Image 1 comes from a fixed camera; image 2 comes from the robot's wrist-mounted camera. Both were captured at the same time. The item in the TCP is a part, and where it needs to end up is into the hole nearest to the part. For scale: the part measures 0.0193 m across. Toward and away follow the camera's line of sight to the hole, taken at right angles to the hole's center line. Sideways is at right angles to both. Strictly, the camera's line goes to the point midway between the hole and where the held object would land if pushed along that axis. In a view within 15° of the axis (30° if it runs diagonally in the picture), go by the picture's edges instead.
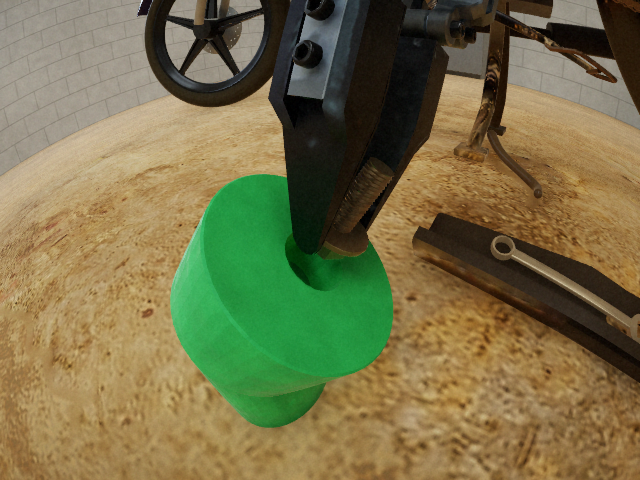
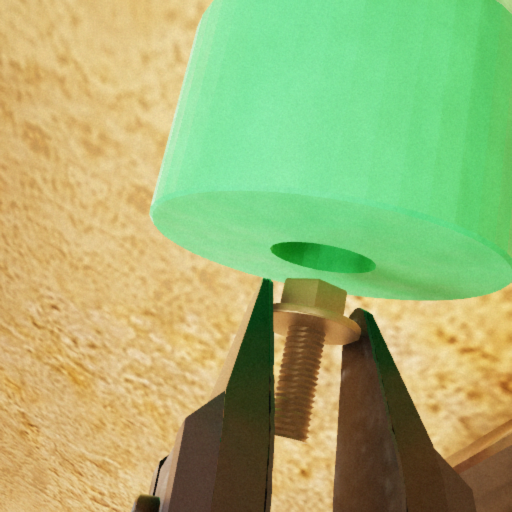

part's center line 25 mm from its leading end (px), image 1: (375, 174)
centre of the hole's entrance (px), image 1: (315, 259)
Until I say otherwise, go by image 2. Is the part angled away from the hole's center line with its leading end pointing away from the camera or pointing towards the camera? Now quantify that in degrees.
away, 9 deg
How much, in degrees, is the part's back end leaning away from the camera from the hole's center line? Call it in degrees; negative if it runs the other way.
-9
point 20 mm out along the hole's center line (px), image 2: (304, 360)
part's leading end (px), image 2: (314, 289)
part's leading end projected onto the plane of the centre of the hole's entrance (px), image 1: (310, 256)
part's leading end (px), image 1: (324, 243)
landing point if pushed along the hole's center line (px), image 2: (320, 256)
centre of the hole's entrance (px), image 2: (322, 258)
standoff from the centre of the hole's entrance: 6.6 mm
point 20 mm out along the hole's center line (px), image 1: (361, 219)
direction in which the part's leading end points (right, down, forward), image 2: [0.21, -0.90, 0.37]
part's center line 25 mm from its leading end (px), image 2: (289, 423)
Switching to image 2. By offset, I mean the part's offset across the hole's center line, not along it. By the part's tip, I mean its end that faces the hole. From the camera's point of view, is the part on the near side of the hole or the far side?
The near side.
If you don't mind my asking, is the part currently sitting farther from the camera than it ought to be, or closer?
closer
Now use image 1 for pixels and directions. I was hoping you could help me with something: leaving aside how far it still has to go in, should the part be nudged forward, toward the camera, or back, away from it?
back
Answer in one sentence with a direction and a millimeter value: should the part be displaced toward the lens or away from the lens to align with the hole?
It should be displaced 0.6 mm away from the lens.
